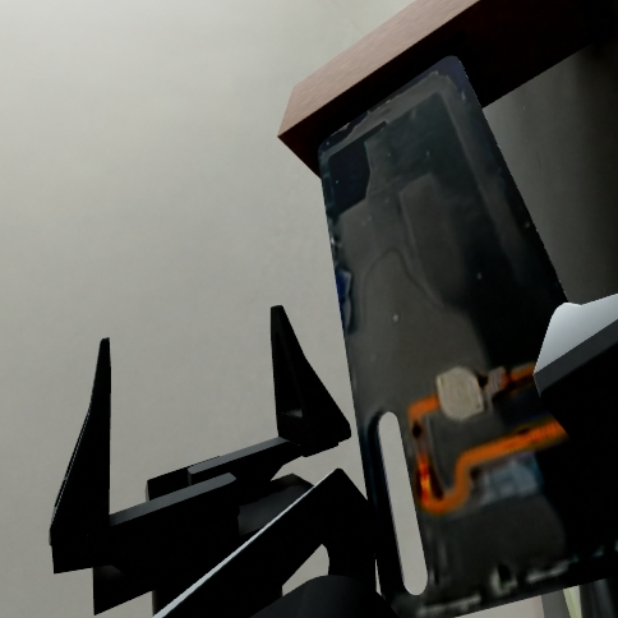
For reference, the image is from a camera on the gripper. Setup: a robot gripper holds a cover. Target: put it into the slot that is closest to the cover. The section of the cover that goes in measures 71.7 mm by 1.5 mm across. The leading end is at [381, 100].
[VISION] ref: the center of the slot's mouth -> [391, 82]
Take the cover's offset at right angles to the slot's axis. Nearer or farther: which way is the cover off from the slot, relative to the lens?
Farther

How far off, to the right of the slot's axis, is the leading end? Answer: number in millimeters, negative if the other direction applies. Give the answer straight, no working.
-4.0

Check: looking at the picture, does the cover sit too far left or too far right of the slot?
Too far left

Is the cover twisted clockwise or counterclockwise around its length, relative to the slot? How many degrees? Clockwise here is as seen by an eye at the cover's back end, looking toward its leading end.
counterclockwise, 1°

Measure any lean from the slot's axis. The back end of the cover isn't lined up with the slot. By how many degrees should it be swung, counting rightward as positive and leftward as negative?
-12°

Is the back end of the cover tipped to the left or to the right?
right

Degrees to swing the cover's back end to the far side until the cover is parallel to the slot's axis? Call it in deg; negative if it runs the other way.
-13

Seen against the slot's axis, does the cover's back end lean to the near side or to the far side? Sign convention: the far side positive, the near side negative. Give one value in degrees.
13
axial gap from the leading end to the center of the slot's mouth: 9.7 mm
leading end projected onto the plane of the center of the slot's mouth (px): [381, 89]
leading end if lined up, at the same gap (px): [391, 93]
